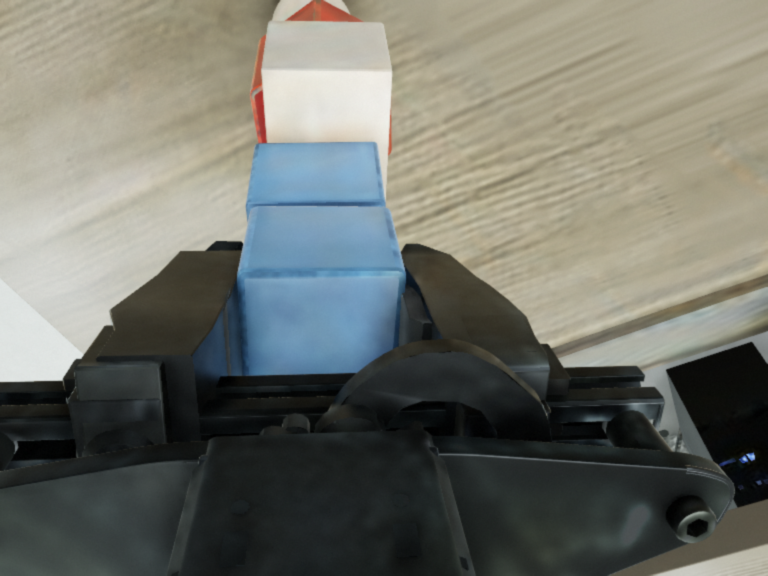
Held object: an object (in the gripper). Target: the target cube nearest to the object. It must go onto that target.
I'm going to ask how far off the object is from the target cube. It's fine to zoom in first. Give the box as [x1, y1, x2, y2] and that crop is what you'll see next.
[170, 190, 490, 510]
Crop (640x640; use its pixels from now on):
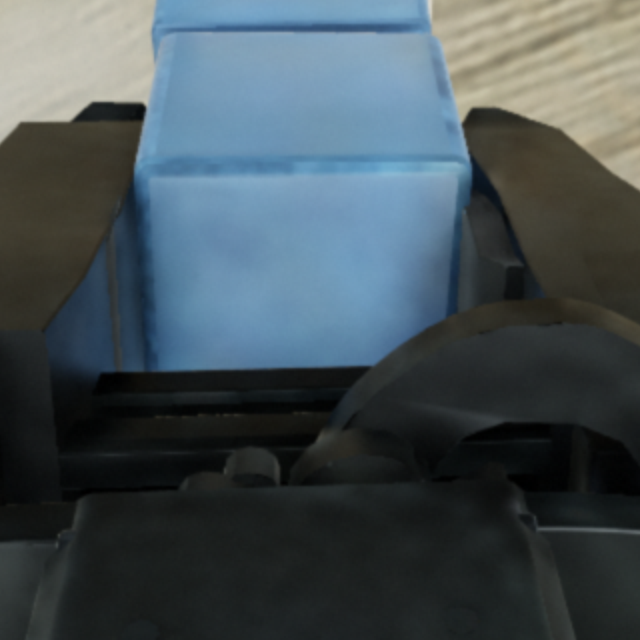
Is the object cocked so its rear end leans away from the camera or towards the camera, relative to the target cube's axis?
towards
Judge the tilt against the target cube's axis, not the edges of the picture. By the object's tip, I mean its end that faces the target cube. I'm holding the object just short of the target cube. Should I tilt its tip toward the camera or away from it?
Toward the camera.
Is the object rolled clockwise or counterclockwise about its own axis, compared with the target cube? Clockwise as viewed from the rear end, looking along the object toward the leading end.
clockwise
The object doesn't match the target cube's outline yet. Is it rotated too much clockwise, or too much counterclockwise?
It's rotated too much clockwise.
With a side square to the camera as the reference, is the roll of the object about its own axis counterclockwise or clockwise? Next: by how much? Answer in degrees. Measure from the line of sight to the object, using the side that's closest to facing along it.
1° clockwise
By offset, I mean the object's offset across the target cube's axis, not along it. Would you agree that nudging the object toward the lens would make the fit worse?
Yes
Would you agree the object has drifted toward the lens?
Yes
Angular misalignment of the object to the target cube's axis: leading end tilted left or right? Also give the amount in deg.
0°
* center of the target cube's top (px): [296, 138]
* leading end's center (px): [301, 159]
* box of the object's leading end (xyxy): [159, 24, 442, 278]
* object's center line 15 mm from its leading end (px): [302, 230]
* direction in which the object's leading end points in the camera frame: [-0.09, -0.50, 0.86]
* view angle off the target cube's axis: 38°
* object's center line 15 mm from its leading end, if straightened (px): [301, 253]
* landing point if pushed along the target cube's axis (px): [301, 132]
